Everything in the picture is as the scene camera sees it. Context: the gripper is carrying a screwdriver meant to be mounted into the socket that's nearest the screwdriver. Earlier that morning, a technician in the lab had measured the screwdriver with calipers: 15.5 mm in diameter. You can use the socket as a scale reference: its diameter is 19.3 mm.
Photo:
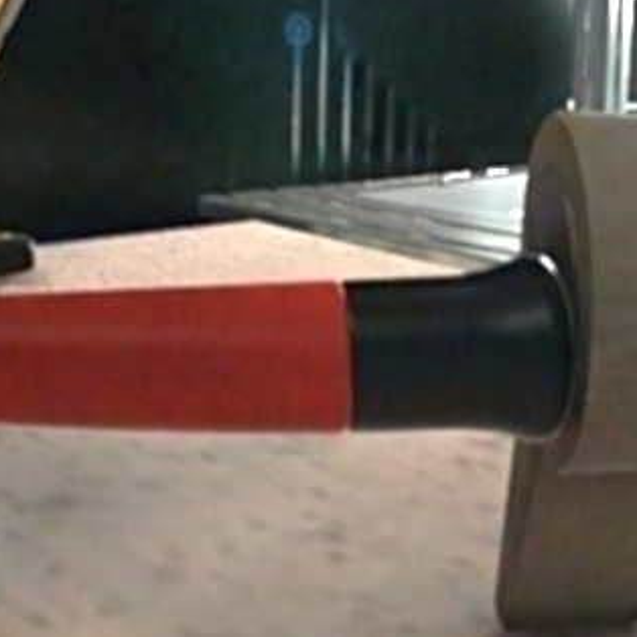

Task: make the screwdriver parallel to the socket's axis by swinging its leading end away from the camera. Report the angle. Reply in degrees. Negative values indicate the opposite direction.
-7
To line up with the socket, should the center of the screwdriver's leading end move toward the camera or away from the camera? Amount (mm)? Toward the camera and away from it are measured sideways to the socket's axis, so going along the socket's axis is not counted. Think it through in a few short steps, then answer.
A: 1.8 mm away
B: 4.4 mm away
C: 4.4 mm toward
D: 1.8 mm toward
Leading end at (551, 347), socket at (549, 292)
Gap along the axis ≈ 0.8 mm
Pushed straight in, it lands at (560, 347)
Its miss has a component of 10.7 px toward the camera
Scale that way ≈ 2.44 px/mm
Offset = 10.7 / 2.44 = 4.4 mm
Answer: B
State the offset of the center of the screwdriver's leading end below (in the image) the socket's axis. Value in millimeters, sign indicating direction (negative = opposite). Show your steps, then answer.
Leading end at (551, 347), socket at (549, 292)
Gap along the axis ≈ 0.8 mm
Pushed straight in, it lands at (560, 347)
Its miss has a component of 54.8 px down in the image
Scale that way ≈ 11.73 px/mm
Offset = 54.8 / 11.73 = 4.7 mm
Answer: 4.7
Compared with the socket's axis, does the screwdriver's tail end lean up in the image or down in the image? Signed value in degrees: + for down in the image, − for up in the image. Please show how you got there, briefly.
Leading end at (551, 347)
30 mm back along its center line: (178, 359)
If it were straight, that would be at (184, 346)
The difference has a component of 11.4 px down in the image
At about 12.75 px/mm, that's 11.4 / 12.75 = 0.9 mm
Its tail end leans asin(0.9 / 30) = 2° that way, so its leading end points up in the image
Answer: 2
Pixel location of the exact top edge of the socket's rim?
(547, 182)
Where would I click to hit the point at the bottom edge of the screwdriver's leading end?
(555, 439)
